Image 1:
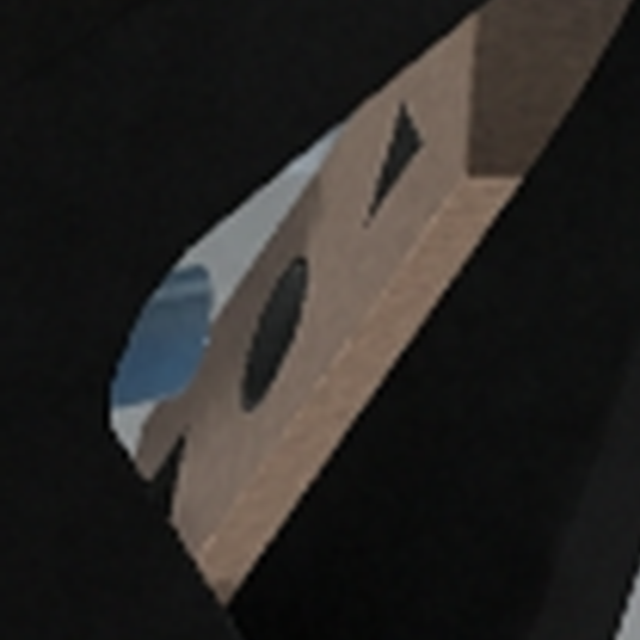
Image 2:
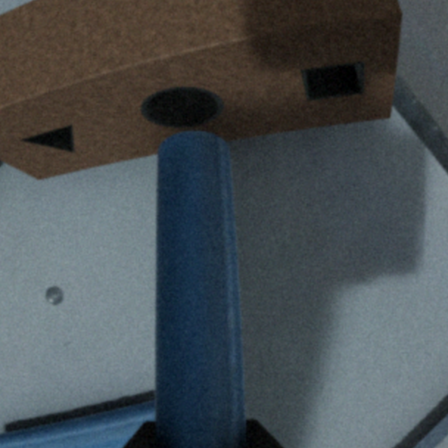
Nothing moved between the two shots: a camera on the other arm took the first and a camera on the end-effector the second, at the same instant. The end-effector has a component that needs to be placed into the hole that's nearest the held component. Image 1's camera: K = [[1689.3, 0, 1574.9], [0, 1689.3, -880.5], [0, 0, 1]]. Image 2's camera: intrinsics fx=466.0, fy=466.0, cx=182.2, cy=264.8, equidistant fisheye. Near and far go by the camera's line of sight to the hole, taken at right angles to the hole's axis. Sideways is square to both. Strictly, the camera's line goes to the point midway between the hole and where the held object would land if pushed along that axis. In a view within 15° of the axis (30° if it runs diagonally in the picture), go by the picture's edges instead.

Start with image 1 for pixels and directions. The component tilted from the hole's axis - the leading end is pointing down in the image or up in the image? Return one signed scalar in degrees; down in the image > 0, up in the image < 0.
-11

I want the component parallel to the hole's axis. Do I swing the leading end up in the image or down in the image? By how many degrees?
Down, 11 deg

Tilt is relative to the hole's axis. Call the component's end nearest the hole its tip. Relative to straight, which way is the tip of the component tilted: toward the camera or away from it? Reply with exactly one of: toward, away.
away

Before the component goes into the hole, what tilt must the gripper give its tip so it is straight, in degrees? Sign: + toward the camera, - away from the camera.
+5°

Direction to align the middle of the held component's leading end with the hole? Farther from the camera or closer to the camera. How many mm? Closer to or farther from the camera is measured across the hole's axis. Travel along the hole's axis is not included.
Closer, 3.2 mm
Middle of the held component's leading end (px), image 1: x=188, y=328
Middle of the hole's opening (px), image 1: x=275, y=332
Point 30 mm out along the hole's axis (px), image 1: x=93, y=335
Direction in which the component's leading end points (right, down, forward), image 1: [0.59, 0.29, 0.75]
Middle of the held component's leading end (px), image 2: x=193, y=152
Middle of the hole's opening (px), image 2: x=182, y=108
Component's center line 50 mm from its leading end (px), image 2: x=198, y=314
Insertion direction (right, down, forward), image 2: [-0.04, -0.98, 0.18]
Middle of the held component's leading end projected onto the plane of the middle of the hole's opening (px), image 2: x=191, y=111
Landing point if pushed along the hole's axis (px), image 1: x=272, y=327
